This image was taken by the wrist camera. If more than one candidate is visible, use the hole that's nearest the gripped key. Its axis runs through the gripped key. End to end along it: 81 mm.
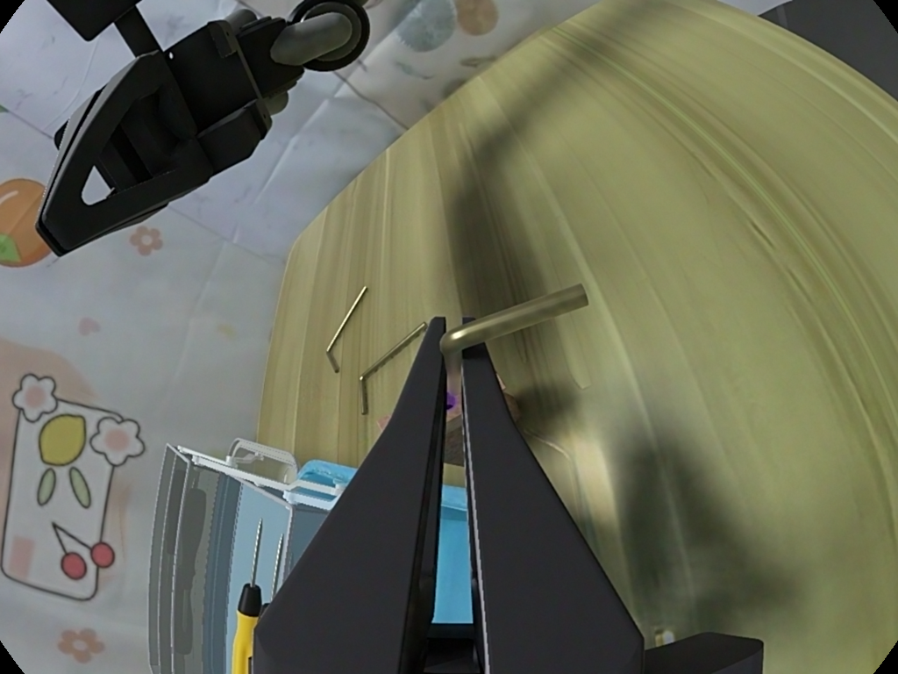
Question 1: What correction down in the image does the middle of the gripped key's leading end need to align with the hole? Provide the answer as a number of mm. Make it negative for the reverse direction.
3.5

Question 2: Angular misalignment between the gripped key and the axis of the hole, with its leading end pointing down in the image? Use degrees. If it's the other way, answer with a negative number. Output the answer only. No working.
-4

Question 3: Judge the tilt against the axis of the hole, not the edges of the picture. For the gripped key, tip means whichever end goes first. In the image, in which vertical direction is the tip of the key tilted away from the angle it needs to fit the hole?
Up

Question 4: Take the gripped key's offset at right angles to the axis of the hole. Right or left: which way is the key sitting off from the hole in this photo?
right

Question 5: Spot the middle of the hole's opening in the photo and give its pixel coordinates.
(445, 401)

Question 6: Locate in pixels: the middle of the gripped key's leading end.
(455, 390)

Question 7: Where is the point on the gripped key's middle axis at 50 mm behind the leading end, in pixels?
(454, 362)

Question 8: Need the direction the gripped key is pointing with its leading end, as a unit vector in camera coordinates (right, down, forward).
[0.02, 0.28, 0.96]

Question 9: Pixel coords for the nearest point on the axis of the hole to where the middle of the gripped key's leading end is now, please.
(445, 399)

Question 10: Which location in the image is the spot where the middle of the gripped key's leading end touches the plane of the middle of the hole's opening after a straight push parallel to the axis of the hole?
(455, 392)

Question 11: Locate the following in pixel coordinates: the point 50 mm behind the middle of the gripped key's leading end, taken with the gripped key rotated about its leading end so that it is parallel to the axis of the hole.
(451, 350)
